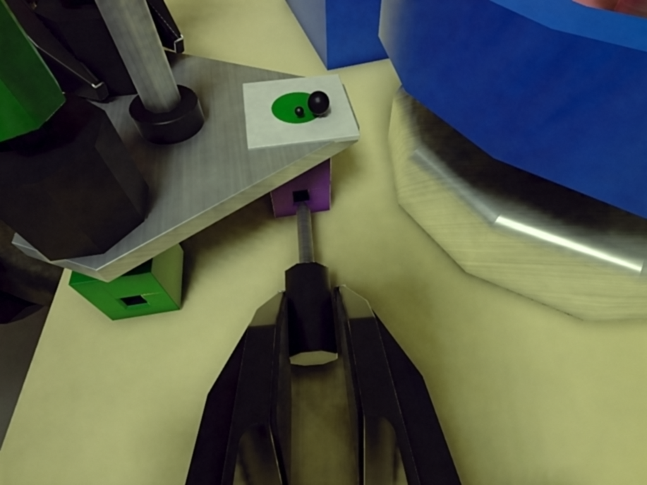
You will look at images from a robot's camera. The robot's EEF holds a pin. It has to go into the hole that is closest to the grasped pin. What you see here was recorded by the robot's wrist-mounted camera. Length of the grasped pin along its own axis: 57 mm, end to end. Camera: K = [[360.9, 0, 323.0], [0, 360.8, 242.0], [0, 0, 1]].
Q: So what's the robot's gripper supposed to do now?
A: Tilt the pin's rear end 5 degrees to the right, pivoting on its leading end. Then slide it straight in.
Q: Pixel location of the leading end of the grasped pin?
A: x=302, y=202
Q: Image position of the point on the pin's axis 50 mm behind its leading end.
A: x=311, y=334
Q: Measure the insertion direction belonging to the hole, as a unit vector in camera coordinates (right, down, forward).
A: [-0.17, -0.81, 0.56]
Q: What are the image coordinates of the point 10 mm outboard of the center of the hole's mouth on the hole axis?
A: x=305, y=217
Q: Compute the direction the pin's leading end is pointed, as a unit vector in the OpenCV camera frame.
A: [-0.08, -0.84, 0.54]
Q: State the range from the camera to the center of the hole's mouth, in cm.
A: 13.6 cm
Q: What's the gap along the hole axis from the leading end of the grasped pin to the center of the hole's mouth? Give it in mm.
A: 2.9 mm
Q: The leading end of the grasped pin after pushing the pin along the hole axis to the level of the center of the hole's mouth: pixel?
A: x=301, y=196
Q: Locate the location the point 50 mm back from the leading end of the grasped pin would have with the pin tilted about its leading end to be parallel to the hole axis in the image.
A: x=325, y=330
